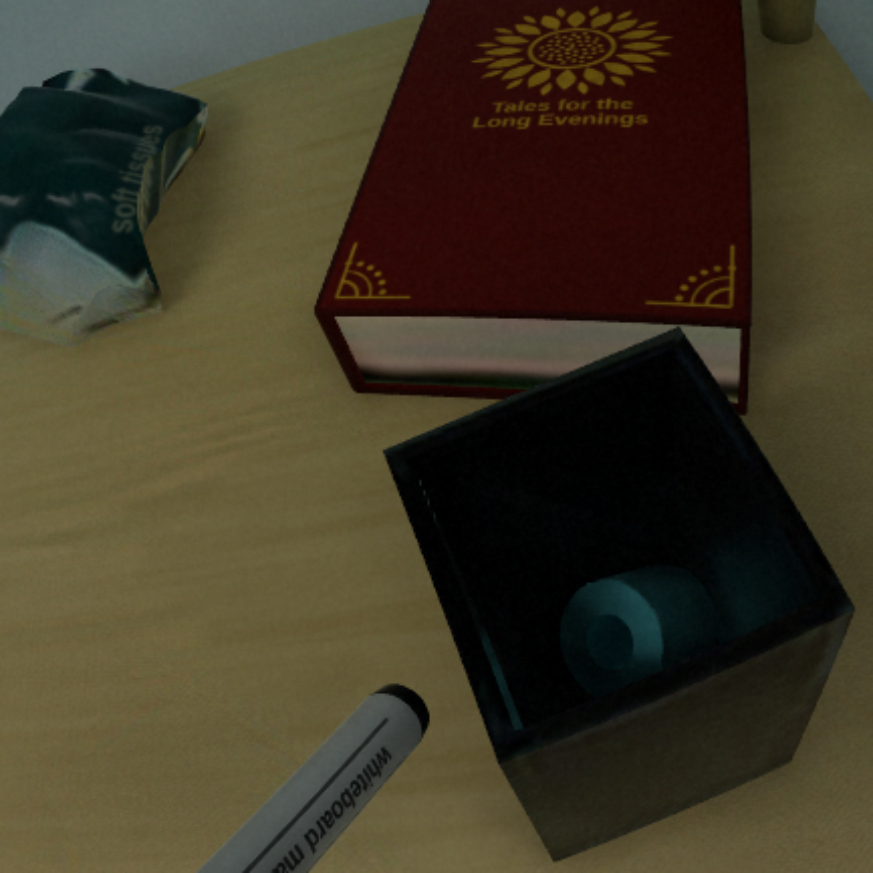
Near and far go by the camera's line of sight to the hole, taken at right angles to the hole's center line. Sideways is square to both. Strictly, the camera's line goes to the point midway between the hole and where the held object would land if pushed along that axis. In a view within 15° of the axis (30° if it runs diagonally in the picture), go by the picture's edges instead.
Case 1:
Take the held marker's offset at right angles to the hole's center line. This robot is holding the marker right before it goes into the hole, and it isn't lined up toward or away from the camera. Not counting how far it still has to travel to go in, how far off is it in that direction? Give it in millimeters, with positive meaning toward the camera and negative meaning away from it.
+2.8 mm

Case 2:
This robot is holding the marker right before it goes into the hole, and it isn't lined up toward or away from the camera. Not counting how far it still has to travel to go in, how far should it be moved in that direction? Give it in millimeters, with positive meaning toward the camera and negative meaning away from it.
-2.8 mm

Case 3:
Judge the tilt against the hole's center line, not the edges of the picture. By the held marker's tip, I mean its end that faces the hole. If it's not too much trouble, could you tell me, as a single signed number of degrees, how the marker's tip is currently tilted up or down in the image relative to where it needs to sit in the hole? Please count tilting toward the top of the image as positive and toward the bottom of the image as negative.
+21.5°

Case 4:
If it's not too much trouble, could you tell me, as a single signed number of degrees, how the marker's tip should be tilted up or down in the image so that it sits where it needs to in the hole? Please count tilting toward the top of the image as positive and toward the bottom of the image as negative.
-21.5°

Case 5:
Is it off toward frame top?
Yes

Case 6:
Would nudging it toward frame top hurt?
Yes

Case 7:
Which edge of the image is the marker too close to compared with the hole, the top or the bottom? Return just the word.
top

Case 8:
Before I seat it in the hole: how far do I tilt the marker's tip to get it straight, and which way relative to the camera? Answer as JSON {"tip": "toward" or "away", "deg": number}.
{"tip": "toward", "deg": 7.6}
